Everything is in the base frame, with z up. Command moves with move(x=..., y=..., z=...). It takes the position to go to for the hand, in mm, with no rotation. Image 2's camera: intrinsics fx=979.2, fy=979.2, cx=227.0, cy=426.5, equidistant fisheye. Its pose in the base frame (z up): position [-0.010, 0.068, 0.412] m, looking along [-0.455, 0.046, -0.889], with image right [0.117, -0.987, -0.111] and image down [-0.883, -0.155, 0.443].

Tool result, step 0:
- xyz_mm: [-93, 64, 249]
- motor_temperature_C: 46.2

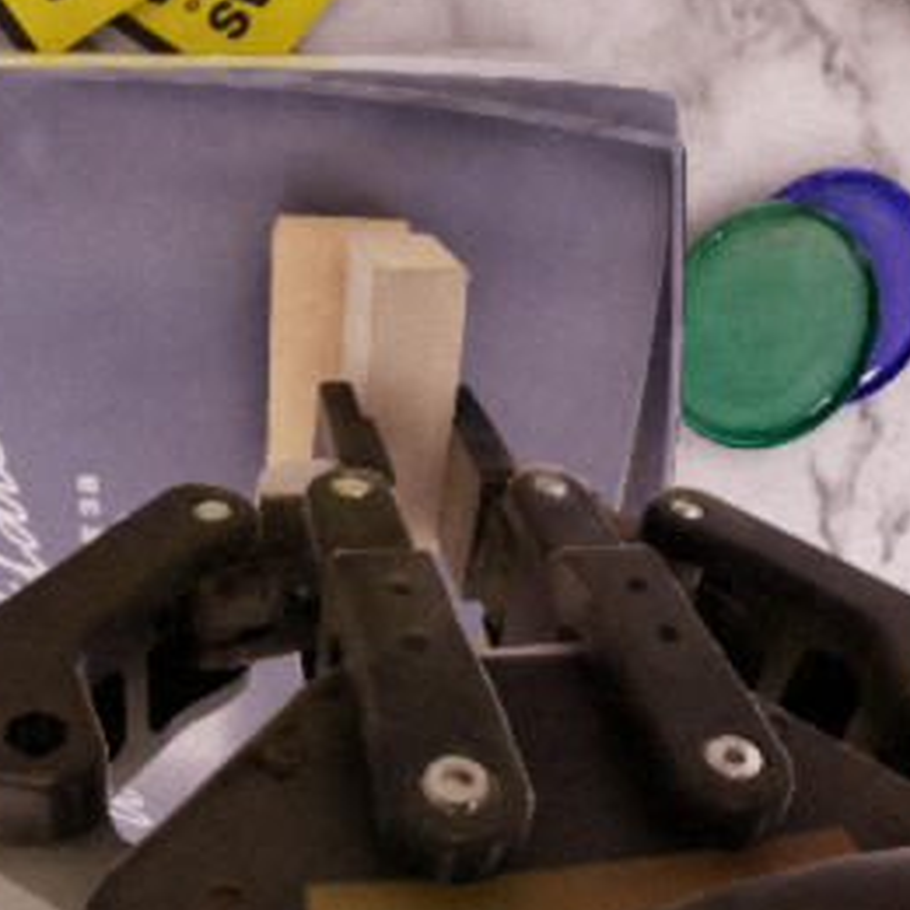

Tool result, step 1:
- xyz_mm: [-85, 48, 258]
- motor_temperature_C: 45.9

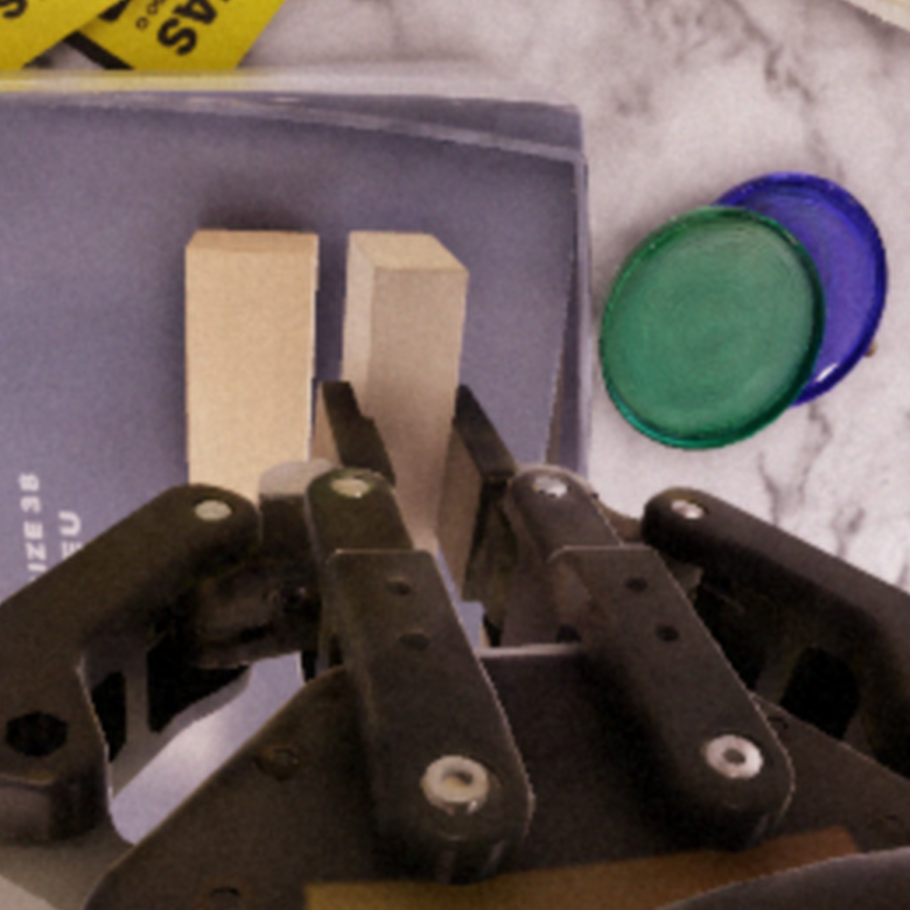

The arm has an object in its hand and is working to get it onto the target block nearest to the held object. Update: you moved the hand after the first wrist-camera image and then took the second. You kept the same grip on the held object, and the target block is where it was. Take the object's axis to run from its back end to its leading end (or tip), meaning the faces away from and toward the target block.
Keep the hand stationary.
move(x=-85, y=48, z=258)
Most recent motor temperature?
45.9 C
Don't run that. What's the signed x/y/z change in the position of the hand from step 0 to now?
[8, -16, 9]
